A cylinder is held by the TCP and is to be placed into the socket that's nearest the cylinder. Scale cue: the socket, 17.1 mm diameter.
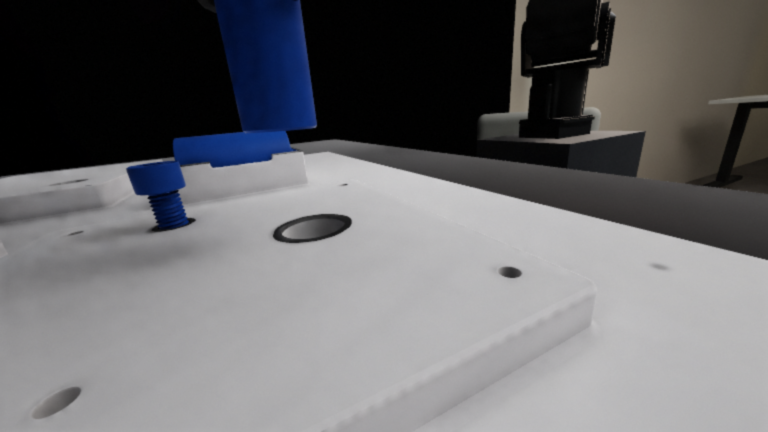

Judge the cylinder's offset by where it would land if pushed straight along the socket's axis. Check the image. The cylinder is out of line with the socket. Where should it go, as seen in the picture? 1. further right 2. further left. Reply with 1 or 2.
1
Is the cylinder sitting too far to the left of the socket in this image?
Yes
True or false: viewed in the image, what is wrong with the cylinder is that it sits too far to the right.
False
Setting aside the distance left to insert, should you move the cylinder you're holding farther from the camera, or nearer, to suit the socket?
Farther
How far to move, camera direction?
4.4 mm away from the camera.
